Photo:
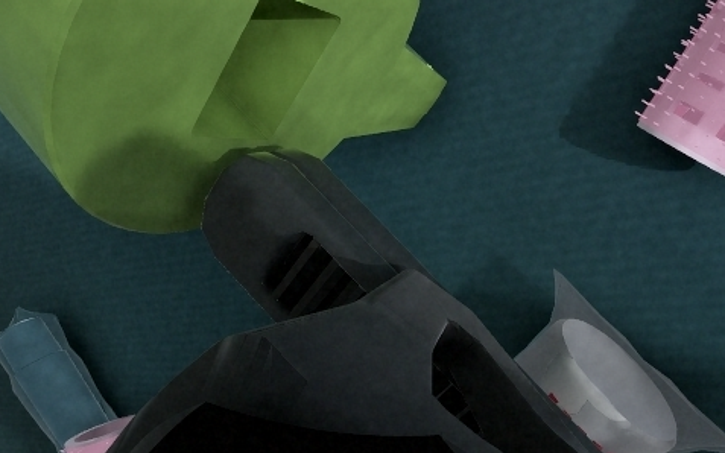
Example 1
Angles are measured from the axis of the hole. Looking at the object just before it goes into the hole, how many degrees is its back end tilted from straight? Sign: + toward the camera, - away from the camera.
-6°
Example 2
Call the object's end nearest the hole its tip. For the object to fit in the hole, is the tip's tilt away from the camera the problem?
No
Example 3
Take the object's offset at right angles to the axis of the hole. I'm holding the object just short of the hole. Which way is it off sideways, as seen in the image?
Left.
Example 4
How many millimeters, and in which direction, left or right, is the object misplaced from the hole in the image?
15.5 mm, left
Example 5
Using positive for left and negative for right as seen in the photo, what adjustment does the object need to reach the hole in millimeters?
-15.5 mm
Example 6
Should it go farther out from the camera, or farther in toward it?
Farther in toward the camera, 5.7 mm.
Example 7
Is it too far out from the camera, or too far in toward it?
Too far out from the camera, 5.7 mm.
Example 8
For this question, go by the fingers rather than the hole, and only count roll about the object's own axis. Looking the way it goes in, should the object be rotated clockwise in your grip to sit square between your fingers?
Yes
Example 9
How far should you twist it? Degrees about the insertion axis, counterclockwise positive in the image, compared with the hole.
-3
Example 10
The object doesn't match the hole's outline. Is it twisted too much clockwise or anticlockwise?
anticlockwise
